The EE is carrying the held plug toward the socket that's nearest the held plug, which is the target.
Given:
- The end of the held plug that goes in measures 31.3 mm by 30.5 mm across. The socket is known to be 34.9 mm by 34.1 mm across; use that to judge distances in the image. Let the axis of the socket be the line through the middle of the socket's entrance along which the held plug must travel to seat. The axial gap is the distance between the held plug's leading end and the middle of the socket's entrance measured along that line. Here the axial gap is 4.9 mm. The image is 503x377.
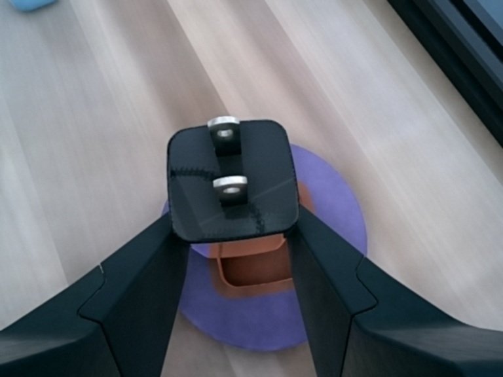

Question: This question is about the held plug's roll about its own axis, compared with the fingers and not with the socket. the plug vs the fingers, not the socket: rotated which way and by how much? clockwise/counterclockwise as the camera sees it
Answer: counterclockwise, 5°

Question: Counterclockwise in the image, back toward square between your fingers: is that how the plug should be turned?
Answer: No

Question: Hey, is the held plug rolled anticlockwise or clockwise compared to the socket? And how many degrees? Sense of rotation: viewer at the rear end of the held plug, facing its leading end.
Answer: Clockwise, 2 degrees

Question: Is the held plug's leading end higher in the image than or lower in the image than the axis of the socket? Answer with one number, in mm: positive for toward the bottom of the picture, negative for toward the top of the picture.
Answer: -7.4

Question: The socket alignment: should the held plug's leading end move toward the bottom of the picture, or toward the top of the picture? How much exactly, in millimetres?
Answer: Down, 7.4 mm

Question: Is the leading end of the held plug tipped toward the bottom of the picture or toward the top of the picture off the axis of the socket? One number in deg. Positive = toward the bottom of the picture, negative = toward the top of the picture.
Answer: 1
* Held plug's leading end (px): [238, 212]
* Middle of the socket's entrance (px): [262, 235]
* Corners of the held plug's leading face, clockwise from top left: [191, 177], [275, 167], [288, 250], [196, 261]
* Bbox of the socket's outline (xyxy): [208, 183, 319, 291]
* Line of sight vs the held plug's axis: 13 degrees
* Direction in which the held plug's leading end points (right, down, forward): [0.00, 0.29, 0.96]
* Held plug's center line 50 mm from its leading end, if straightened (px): [228, 163]
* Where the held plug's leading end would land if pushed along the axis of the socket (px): [238, 215]
